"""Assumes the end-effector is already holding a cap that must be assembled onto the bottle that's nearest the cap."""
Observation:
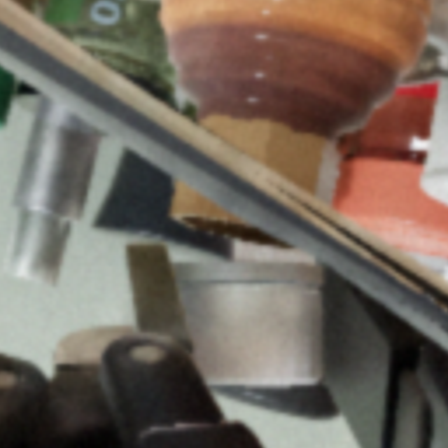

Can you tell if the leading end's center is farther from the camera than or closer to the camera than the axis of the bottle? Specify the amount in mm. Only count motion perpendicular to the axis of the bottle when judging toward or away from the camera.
Unclear from this view: somewhere between 8.0 mm farther and 28.0 mm farther. I'd look again from closer, or from another side.

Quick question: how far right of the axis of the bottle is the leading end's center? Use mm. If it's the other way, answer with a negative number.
-0.3

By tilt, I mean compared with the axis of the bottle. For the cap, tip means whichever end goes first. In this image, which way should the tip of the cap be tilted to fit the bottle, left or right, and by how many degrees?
Right, 13 degrees
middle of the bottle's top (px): x=244, y=233
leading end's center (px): x=235, y=267
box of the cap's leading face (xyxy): [149, 260, 324, 273]
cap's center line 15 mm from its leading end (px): x=237, y=355
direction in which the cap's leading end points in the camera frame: [0.01, -0.97, 0.22]
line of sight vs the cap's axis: 86°
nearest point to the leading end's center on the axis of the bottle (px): x=238, y=261
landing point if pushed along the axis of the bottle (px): x=240, y=241
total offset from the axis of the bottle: 13.0 mm
